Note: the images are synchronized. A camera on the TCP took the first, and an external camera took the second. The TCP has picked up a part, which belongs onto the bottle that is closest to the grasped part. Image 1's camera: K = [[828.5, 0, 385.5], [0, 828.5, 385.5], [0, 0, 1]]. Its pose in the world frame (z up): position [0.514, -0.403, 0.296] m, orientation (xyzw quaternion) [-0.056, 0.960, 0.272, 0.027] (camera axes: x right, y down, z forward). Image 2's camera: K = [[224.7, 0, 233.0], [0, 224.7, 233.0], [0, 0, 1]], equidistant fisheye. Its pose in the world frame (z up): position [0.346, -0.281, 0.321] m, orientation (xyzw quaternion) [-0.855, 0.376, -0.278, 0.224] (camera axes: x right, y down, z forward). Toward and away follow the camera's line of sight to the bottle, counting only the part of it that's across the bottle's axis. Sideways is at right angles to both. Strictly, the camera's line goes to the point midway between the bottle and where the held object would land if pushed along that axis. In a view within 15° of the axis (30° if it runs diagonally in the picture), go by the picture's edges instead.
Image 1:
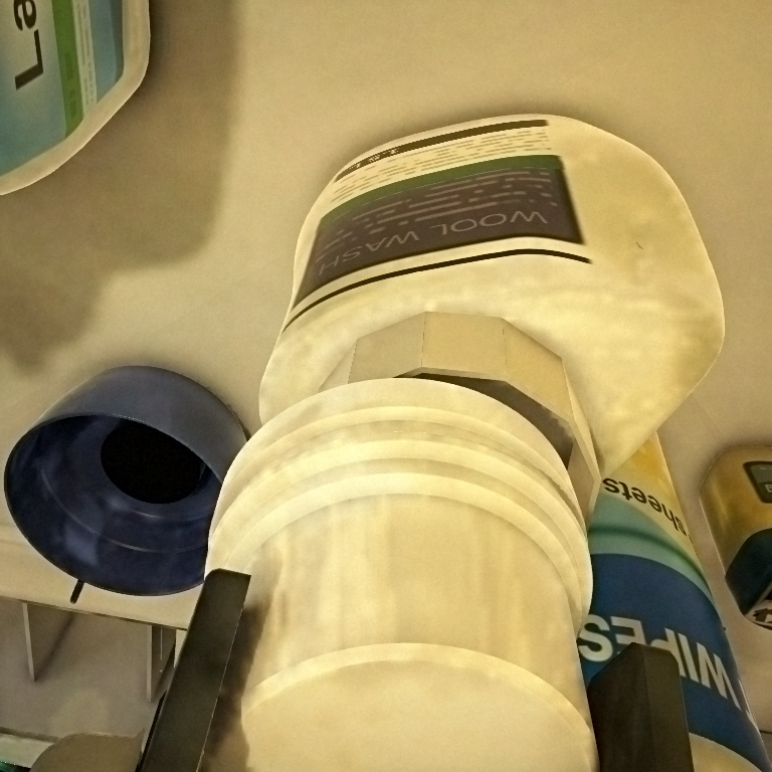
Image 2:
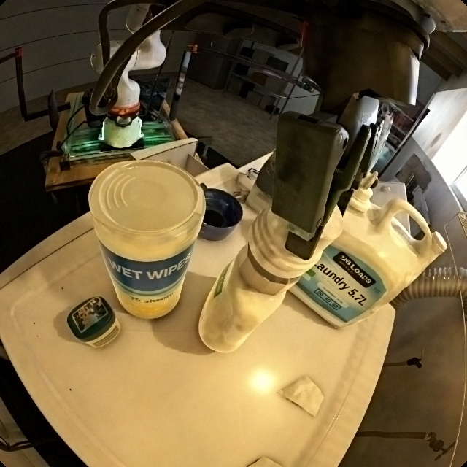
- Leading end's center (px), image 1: [396, 524]
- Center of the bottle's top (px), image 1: [447, 496]
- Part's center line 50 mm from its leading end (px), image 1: [398, 722]
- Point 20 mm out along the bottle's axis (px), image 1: [445, 561]
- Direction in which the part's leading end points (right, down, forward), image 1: [0.00, -0.48, 0.88]
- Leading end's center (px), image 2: [281, 244]
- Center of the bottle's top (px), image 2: [277, 256]
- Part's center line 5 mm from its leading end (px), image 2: [284, 242]
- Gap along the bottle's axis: 7 mm
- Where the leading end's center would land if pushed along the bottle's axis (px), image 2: [278, 248]
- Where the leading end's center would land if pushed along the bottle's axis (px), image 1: [398, 504]
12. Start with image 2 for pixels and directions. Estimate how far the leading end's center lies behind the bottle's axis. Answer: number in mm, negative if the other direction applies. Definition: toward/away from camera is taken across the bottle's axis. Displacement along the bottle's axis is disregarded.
10
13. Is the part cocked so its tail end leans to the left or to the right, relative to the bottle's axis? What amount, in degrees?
Right, 3°
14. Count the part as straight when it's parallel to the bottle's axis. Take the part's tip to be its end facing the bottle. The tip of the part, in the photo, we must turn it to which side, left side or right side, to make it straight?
right
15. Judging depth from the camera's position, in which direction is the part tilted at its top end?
Toward the camera's position
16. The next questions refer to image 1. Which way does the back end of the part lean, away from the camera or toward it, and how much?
Toward the camera, 3 degrees.
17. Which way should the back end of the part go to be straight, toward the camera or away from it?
Away from the camera, by 3°.
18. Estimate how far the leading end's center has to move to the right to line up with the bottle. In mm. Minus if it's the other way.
10
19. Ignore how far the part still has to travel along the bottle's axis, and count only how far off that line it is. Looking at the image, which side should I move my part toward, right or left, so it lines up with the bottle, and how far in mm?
Right, 10 mm
